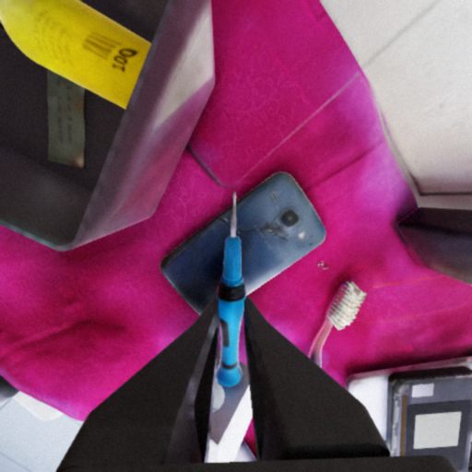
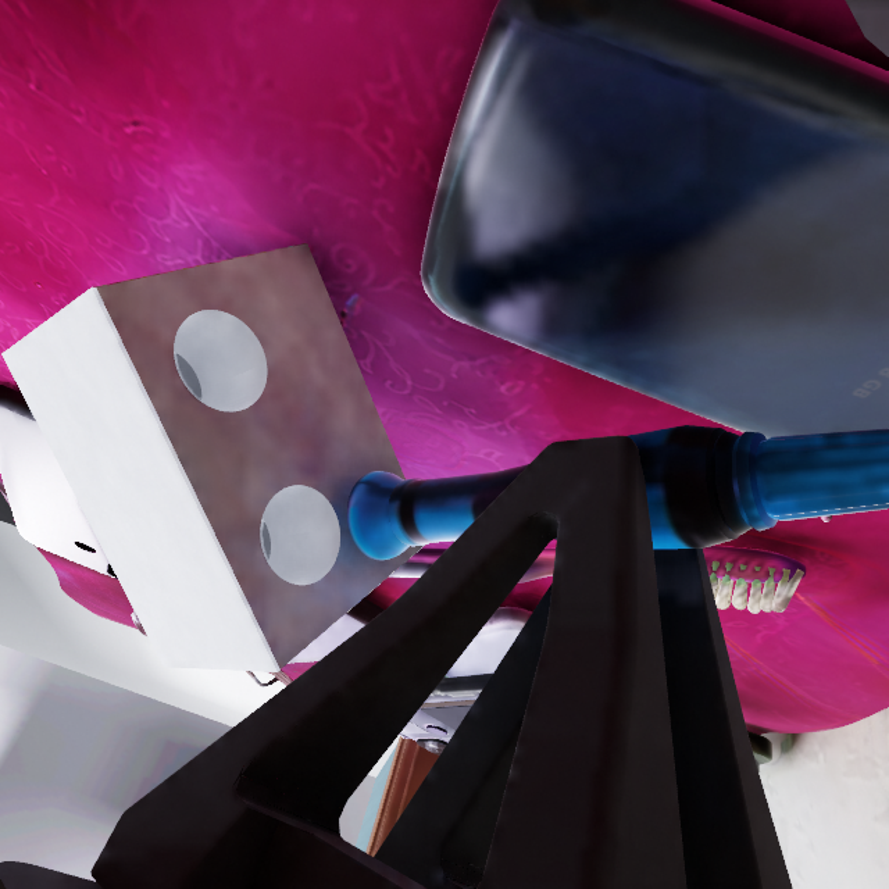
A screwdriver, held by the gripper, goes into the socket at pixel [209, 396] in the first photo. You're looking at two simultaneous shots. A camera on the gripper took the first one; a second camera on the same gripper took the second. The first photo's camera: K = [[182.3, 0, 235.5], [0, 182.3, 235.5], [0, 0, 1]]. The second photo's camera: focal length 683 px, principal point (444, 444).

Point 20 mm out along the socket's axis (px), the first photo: (209, 370)
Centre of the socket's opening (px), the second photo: (302, 534)
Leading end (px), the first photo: (229, 374)
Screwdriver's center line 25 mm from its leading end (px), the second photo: (476, 506)
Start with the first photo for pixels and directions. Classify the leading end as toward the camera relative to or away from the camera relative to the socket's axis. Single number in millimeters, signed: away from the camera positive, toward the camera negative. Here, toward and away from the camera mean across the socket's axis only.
+10.1
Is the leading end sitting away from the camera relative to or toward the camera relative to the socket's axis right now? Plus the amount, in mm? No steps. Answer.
10.1 mm away
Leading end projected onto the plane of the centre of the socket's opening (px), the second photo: (363, 517)
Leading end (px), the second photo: (378, 515)
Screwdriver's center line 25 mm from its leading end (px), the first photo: (229, 344)
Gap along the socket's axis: 4.4 mm
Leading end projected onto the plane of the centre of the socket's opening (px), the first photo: (228, 379)
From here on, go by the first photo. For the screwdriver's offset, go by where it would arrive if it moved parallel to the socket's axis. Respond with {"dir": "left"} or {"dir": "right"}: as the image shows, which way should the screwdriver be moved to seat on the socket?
{"dir": "left"}
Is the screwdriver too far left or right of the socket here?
right
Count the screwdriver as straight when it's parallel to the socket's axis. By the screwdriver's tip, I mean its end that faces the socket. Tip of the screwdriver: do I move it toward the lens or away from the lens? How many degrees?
Toward the lens, 3°
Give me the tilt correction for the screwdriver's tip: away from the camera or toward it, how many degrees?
Toward the camera, 3°
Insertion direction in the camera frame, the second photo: [-0.76, 0.18, 0.62]
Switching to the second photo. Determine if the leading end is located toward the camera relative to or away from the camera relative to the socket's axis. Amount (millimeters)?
15.9 mm away
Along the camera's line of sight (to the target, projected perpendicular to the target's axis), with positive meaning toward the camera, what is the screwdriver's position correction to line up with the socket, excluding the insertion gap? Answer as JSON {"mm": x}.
{"mm": 15.9}
